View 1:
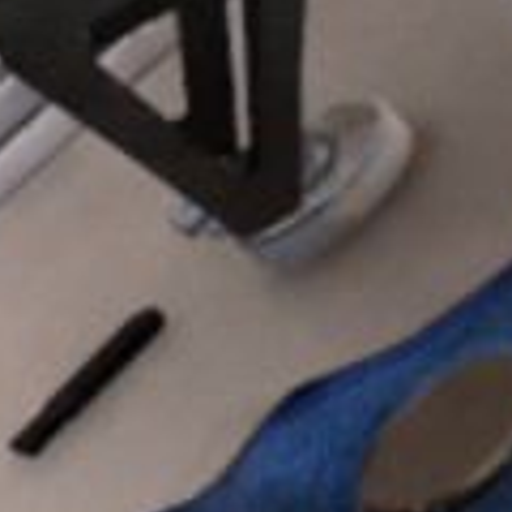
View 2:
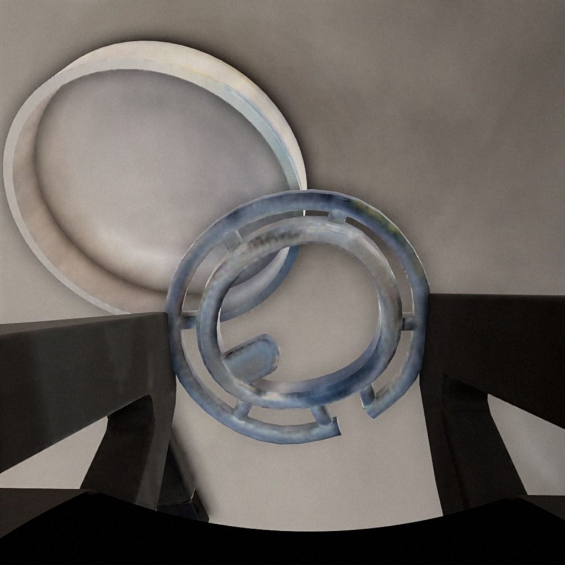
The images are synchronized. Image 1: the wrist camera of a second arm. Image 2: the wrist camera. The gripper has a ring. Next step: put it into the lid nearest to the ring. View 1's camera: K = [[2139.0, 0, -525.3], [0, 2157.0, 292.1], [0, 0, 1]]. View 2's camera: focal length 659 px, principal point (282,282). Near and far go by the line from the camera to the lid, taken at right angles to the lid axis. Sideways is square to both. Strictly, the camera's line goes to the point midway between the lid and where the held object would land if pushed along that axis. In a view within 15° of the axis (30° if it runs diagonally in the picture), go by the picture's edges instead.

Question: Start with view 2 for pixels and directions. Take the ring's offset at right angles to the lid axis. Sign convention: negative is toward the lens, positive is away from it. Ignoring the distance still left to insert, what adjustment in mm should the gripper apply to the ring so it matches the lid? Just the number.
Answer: -1
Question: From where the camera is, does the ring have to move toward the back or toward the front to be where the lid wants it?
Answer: front
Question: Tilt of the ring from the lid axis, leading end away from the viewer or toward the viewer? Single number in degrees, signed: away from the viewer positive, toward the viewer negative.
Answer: +14.9
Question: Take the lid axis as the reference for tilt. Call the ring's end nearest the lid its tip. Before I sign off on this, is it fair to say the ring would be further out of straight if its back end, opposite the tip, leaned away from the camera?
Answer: No
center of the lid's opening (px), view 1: (302,170)
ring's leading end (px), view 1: (256,190)
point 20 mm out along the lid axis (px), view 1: (245,113)
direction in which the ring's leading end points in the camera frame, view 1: [0.56, 0.78, 0.28]
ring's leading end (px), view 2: (301,322)
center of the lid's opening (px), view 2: (152,210)
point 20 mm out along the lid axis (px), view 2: (109,286)
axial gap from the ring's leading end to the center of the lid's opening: 13 mm
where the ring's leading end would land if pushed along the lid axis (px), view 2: (309,271)
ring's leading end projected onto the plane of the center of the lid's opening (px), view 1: (295,228)
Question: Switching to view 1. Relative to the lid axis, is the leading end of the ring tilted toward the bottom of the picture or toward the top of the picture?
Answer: down
